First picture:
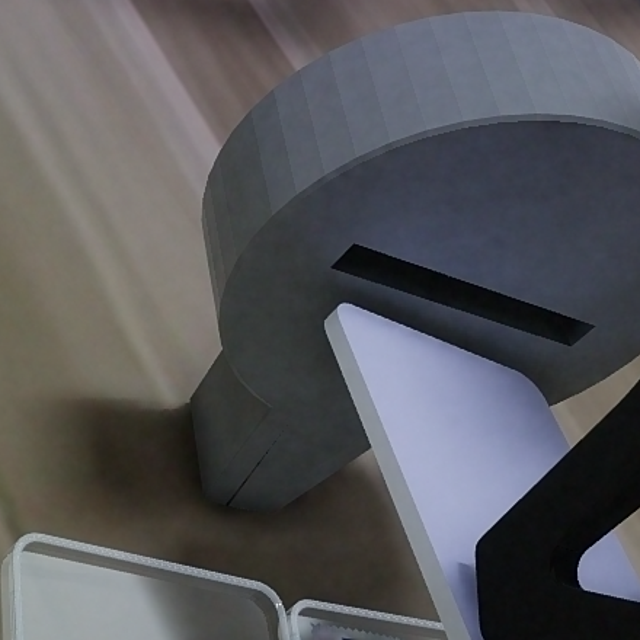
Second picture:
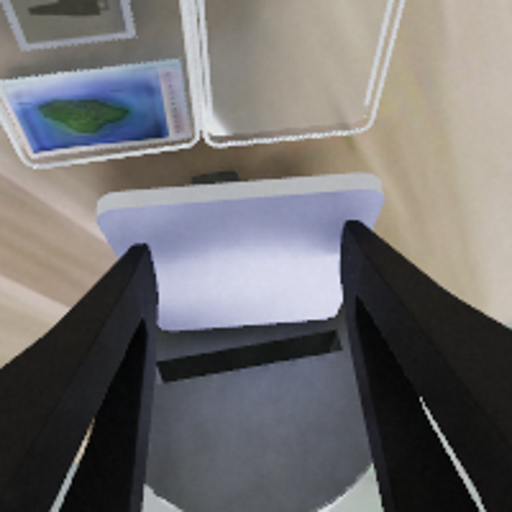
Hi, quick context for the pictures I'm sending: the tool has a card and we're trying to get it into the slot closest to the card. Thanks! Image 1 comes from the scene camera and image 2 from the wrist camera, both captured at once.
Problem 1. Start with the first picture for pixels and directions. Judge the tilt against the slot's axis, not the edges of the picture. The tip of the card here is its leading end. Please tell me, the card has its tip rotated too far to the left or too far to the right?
Too far to the left.
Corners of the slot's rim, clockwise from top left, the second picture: (155,362), (336,329), (342,350), (156,384)
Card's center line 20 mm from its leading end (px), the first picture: (473,435)
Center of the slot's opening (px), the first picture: (469,298)
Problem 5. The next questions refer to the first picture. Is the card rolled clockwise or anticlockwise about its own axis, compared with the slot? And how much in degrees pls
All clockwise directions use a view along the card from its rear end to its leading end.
Clockwise, 6.3 degrees
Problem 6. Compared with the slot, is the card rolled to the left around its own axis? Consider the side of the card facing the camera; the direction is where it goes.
No
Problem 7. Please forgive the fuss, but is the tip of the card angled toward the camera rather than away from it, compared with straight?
No
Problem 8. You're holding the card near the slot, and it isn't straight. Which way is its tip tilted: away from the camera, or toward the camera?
away
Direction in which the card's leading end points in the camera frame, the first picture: [-0.26, -0.67, 0.69]
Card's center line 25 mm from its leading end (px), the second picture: (246,291)
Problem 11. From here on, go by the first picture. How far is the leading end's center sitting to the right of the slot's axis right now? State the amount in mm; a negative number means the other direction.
-8.4
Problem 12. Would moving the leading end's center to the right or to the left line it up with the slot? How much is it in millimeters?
Right, 8.4 mm
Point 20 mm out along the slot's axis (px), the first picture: (499,395)
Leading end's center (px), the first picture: (431,345)
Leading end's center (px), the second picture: (248,319)
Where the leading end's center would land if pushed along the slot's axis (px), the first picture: (427,328)
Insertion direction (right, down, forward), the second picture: [0.02, 0.60, 0.80]
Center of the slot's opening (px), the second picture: (249,356)
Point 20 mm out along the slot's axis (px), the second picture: (249,328)
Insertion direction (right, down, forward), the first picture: [-0.16, -0.74, 0.65]
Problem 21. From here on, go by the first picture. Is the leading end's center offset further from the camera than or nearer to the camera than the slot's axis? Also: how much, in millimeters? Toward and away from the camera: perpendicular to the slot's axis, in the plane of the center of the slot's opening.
Further, 5.2 mm
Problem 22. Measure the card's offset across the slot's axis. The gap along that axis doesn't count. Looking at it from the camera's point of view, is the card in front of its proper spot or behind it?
behind
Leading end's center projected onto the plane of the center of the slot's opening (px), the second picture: (248,324)
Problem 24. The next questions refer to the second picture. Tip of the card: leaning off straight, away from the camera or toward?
Away
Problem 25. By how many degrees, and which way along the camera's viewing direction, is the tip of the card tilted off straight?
7.9° away from the camera
